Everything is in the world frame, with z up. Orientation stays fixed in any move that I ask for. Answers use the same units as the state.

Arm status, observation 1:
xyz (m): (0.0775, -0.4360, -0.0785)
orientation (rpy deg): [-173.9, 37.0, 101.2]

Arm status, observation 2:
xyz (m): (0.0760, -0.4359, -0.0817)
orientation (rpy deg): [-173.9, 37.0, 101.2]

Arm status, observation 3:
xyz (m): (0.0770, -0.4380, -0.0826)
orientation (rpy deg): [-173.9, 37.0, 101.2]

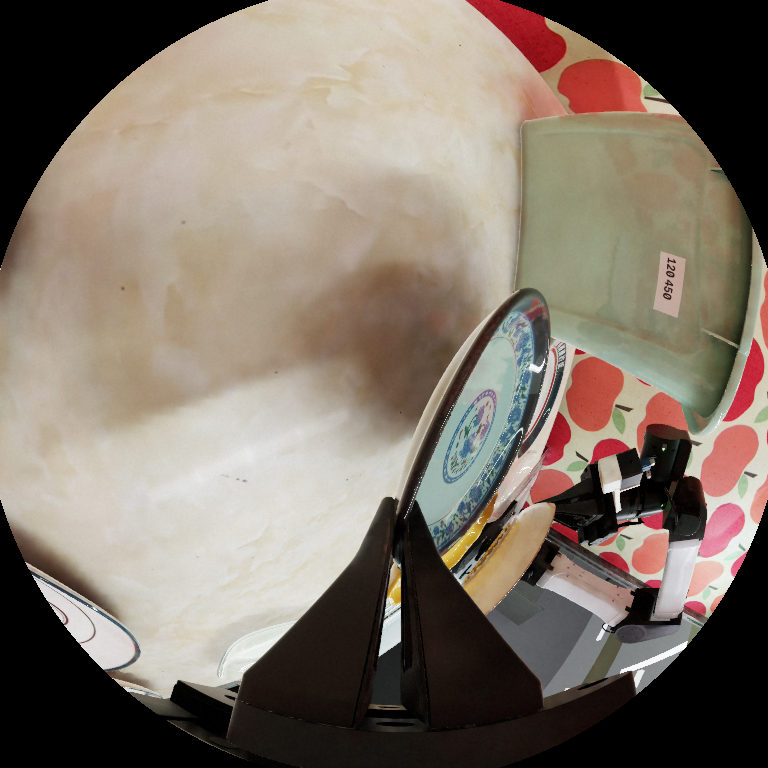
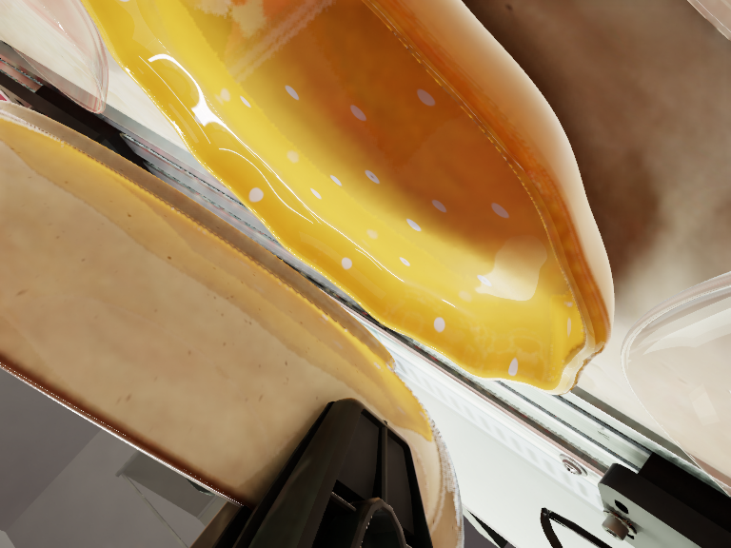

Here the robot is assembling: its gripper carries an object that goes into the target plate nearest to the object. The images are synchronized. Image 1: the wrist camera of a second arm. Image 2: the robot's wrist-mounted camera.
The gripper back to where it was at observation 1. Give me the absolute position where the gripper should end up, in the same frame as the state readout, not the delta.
(0.0775, -0.4360, -0.0785)
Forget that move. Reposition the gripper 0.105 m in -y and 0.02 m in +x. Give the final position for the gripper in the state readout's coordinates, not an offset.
(0.0970, -0.5430, -0.0826)
